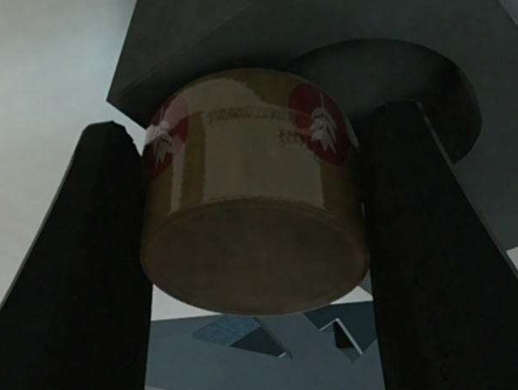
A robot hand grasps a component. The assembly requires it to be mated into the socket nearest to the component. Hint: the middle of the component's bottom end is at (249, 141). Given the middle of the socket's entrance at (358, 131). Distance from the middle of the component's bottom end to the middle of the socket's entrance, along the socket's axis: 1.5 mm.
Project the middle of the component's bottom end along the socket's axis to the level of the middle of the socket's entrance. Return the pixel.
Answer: (249, 134)

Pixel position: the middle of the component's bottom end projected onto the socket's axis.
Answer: (359, 137)

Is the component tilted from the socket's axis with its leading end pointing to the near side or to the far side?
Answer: Near side

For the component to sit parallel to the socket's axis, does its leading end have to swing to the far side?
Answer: Yes

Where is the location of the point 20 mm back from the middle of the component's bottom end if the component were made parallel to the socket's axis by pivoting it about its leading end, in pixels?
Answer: (251, 254)
